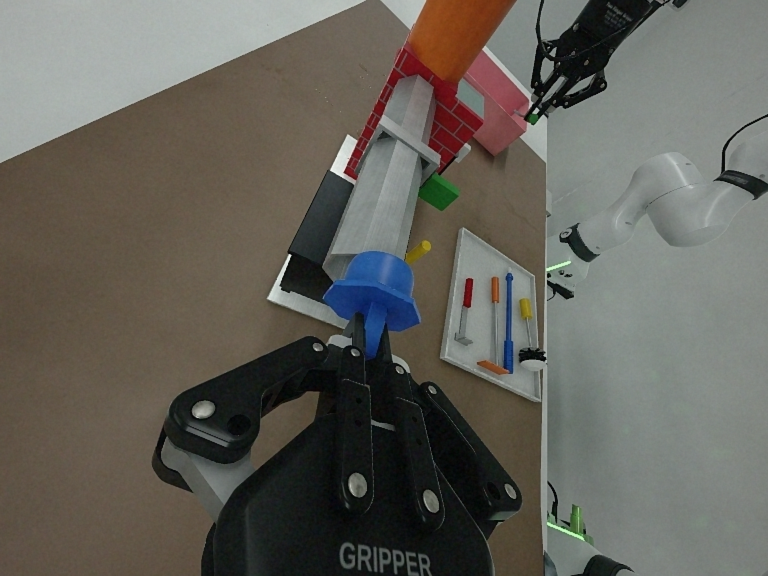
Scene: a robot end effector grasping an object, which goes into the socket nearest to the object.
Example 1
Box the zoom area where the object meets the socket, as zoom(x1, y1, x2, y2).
zoom(280, 180, 510, 410)
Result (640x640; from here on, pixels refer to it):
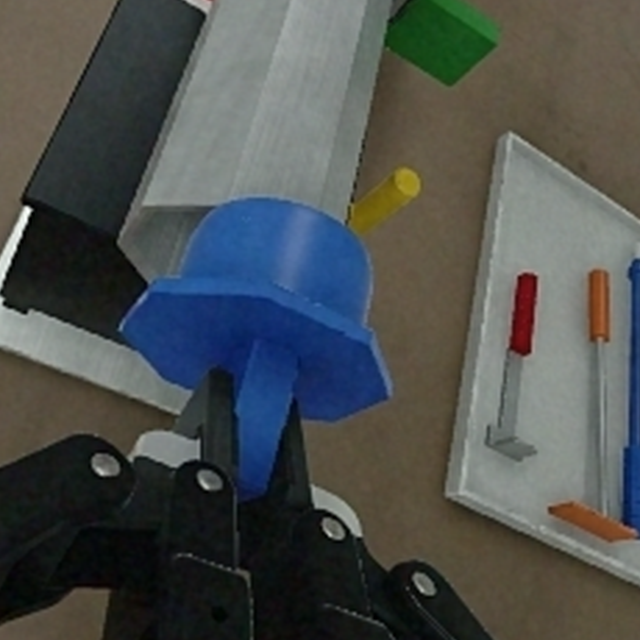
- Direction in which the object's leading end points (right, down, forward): [0.22, -0.84, 0.50]
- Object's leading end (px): (284, 253)
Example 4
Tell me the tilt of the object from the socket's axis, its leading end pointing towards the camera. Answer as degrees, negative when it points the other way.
-1
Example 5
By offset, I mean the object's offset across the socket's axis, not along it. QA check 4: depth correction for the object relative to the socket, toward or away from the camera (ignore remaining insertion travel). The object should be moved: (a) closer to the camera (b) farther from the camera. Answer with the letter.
b
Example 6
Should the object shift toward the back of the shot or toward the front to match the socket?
Toward the back
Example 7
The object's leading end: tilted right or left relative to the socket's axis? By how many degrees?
Right, 1°
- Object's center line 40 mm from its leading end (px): (246, 391)
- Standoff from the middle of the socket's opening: 1.2 mm
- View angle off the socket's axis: 60°
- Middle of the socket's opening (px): (223, 269)
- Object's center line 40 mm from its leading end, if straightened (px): (248, 393)
